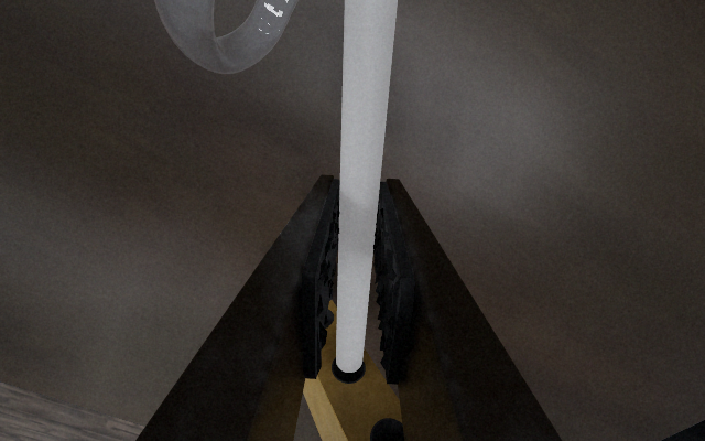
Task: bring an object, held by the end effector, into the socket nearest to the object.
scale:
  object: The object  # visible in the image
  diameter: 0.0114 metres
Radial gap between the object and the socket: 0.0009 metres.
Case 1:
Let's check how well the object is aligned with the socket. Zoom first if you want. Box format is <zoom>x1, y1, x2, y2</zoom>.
<zoom>270, 270, 400, 400</zoom>
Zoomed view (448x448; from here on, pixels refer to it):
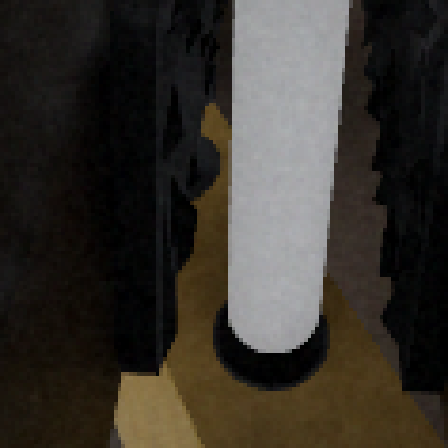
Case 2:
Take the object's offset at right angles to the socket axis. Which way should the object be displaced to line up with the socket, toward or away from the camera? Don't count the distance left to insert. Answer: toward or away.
toward
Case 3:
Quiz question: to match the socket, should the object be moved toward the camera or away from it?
Toward it
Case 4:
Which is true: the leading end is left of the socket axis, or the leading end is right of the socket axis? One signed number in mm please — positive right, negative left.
0
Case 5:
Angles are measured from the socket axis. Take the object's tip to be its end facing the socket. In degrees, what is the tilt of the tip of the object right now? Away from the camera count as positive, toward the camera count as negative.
+4°
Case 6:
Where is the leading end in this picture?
[273, 312]
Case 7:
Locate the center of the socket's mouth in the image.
[271, 334]
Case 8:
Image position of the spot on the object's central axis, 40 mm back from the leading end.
[287, 78]
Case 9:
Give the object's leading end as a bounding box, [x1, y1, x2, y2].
[227, 271, 319, 357]
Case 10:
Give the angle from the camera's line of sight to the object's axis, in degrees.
33 deg
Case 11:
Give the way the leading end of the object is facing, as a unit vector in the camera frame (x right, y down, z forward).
[-0.04, 0.86, 0.52]
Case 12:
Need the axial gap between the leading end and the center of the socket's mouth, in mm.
2 mm
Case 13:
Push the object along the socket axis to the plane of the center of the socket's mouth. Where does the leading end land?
[272, 322]
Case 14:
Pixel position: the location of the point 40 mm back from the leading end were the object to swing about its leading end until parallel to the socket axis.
[289, 60]
